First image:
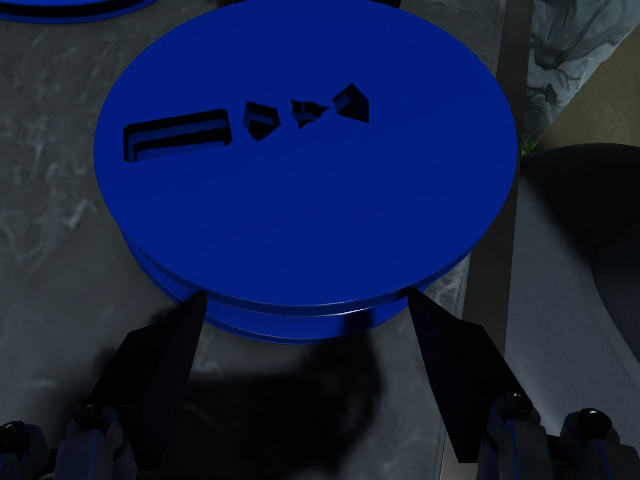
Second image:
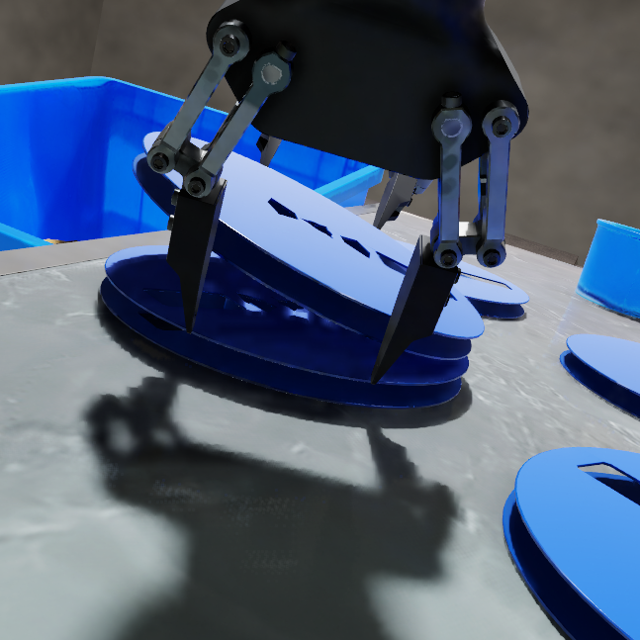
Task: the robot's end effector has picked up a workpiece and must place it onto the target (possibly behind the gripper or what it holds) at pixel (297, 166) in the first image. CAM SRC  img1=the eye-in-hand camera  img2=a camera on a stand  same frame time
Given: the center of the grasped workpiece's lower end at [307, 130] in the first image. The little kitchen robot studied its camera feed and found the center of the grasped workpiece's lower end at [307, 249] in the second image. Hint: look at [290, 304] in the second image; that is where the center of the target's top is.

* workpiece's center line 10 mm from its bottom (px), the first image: [306, 114]
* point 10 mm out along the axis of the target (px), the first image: [301, 154]
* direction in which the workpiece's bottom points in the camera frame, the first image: [0.00, 0.50, 0.87]
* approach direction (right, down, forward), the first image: [-0.23, 0.43, 0.87]
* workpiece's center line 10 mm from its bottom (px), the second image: [318, 231]
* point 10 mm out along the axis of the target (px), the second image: [296, 284]
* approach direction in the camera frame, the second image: [-0.26, 0.91, 0.32]
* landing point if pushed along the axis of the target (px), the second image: [292, 304]
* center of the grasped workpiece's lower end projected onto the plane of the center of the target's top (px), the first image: [296, 166]
